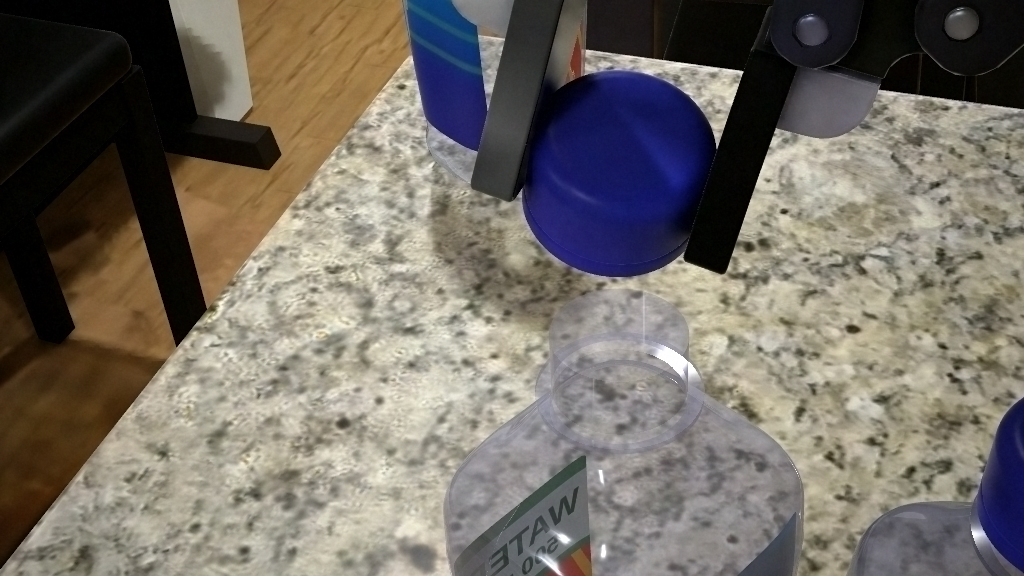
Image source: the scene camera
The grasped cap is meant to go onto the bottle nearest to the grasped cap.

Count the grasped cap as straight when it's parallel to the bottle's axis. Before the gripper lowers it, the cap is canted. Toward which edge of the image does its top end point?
Right
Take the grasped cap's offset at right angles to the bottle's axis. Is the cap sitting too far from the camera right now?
Yes
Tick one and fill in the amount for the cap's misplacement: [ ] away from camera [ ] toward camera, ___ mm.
Away from camera, 1 mm
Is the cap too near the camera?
No
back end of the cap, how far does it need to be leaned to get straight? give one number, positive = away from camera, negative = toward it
+18°
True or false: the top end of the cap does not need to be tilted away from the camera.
False
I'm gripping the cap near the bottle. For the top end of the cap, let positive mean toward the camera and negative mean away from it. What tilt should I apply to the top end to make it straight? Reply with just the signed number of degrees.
-18
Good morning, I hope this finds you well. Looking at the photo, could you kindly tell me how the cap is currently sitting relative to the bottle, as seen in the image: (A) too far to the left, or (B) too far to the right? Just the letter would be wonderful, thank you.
A
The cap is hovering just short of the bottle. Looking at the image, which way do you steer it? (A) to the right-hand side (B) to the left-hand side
A
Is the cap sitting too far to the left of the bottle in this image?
Yes
